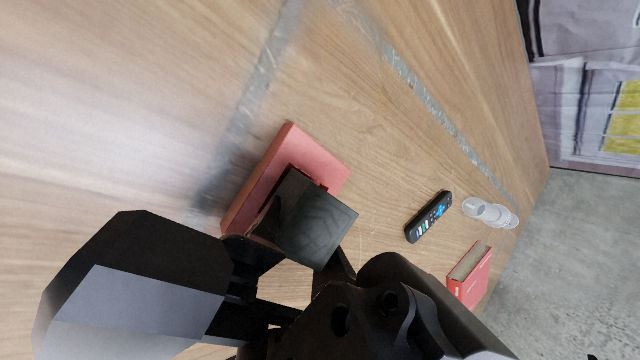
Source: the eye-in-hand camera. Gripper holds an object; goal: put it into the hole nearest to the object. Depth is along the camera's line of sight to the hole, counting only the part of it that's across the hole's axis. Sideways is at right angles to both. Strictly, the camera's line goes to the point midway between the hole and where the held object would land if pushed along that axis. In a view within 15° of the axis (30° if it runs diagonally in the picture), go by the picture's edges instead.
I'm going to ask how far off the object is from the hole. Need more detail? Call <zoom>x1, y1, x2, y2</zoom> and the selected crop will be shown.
<zoom>210, 130, 360, 280</zoom>
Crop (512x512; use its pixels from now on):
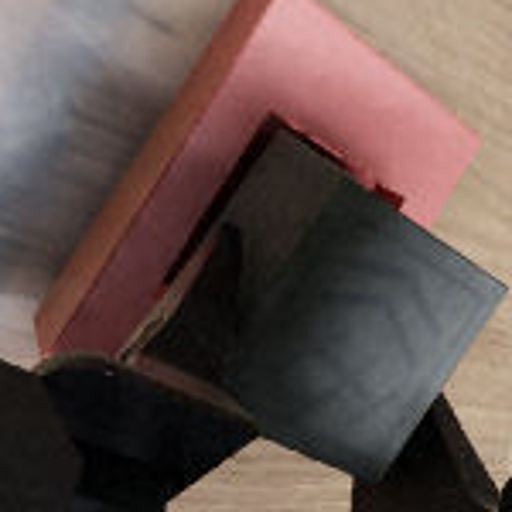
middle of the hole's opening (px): (290, 243)
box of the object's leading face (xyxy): [159, 128, 413, 374]
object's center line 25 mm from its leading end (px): (323, 293)
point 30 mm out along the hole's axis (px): (336, 283)
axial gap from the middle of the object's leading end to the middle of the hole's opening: 0.0077 m
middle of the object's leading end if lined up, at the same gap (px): (301, 253)
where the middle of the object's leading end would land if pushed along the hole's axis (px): (284, 249)
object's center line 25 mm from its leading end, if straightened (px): (335, 294)
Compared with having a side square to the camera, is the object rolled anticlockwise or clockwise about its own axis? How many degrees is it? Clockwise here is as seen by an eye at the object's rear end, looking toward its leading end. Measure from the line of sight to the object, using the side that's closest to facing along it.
18° anticlockwise
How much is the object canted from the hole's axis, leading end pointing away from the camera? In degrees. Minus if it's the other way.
7
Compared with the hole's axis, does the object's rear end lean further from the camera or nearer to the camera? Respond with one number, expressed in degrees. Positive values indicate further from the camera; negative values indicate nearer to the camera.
-7
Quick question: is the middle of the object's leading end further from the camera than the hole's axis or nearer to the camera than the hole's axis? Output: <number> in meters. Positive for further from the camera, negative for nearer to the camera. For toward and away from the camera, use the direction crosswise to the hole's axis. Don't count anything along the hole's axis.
-0.0004
